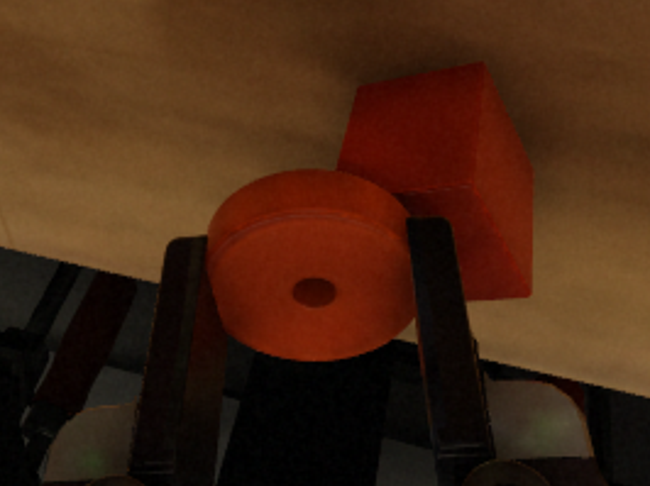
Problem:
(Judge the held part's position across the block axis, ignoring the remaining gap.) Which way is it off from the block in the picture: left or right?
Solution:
Left
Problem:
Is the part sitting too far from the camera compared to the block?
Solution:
No
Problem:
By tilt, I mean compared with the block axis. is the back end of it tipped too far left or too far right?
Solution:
right
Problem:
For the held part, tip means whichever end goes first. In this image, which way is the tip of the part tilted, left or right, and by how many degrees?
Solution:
Left, 12 degrees
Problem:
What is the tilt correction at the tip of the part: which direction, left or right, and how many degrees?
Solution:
Right, 12°
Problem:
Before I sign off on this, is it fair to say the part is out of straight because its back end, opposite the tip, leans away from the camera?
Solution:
No
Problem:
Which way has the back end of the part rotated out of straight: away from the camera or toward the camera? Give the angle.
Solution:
Toward the camera, 8°
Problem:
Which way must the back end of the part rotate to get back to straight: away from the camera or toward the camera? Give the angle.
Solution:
Away from the camera, 8°
